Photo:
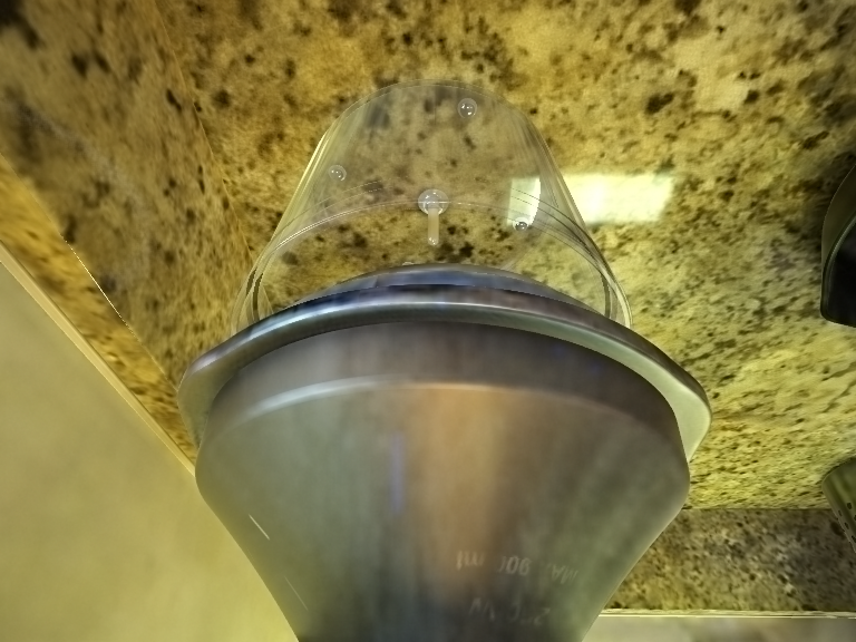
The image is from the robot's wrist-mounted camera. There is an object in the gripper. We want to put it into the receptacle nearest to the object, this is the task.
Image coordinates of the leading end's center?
(440, 382)
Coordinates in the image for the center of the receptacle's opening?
(430, 365)
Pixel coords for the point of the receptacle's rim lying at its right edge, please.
(617, 365)
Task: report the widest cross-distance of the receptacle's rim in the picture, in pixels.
382
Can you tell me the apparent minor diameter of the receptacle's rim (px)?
241
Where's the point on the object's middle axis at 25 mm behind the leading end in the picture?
(439, 454)
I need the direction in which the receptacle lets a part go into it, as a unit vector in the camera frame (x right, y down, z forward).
[0.01, -0.74, 0.67]
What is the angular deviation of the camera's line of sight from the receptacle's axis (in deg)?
53
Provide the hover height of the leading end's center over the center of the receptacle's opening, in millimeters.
12
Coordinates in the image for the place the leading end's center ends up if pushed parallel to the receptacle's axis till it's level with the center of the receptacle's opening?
(440, 354)
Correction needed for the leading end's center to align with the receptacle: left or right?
Left
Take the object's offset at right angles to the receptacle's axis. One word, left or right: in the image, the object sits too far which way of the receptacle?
right
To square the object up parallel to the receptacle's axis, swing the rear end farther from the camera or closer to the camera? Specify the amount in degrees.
0°
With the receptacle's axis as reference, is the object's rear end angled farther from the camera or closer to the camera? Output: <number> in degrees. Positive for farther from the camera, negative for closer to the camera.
0
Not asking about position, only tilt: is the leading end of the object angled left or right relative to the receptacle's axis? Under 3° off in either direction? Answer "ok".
ok
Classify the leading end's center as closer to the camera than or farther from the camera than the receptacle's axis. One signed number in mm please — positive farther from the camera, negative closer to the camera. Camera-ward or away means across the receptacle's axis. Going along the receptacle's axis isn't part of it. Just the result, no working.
-6
